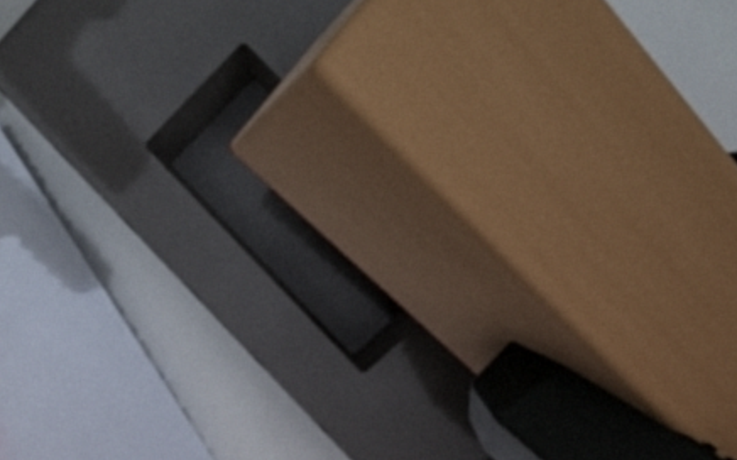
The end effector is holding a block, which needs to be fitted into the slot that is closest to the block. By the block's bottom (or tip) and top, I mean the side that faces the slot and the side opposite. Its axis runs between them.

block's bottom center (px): [412, 223]
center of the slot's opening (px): [304, 209]
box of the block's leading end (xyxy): [225, 33, 569, 388]
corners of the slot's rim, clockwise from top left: [243, 40], [471, 277], [363, 375], [143, 144]
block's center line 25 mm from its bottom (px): [578, 214]
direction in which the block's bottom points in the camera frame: [-0.21, -0.10, 0.97]
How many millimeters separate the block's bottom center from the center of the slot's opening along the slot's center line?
Can't tell exactly from nearly end-on: roughly 13 to 24 mm. A look from the side would help.
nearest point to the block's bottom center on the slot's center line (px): [304, 196]
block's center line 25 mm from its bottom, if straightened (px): [479, 201]
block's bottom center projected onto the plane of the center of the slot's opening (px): [388, 231]
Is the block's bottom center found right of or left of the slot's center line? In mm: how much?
right, 12.9 mm
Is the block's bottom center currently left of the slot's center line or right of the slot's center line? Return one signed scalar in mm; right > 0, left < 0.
12.9
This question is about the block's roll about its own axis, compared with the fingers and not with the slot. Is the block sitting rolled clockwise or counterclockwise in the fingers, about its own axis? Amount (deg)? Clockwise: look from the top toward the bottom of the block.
counterclockwise, 7°
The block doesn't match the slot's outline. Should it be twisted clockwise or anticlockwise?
clockwise
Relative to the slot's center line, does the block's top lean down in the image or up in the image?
down
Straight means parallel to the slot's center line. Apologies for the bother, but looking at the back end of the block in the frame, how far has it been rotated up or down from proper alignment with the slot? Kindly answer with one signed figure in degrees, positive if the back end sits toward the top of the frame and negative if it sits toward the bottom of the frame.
-2°
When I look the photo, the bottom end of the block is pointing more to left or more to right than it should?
left
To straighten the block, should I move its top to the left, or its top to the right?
Top to the left
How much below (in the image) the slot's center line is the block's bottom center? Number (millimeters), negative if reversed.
3.4
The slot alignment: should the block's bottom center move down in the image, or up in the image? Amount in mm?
up, 3.4 mm
